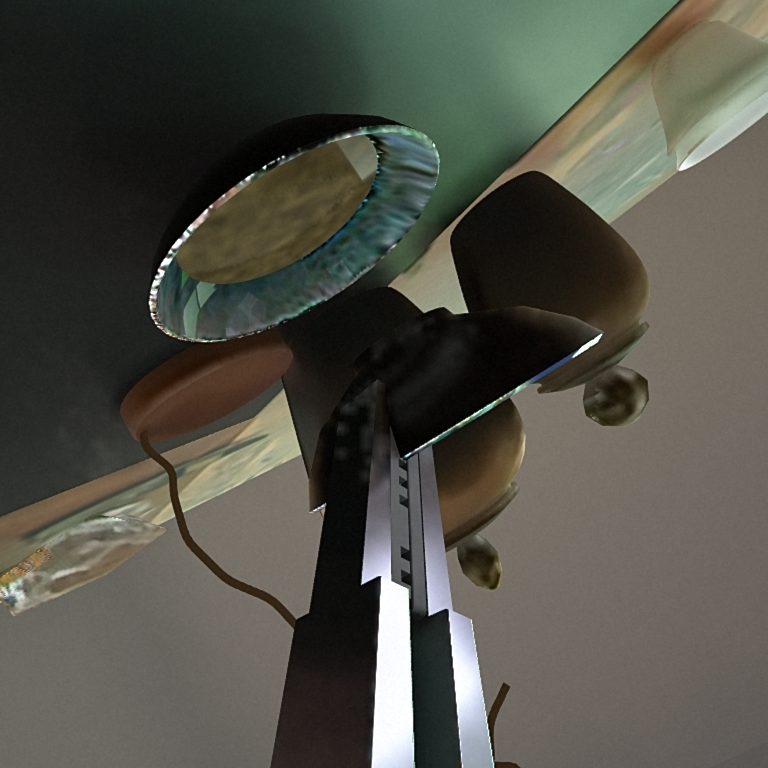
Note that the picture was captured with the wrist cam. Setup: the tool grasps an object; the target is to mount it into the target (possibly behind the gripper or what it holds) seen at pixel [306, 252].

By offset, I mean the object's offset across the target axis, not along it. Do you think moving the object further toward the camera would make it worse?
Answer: No

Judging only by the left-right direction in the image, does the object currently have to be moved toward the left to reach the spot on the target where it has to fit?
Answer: Yes

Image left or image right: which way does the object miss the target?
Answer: Image right
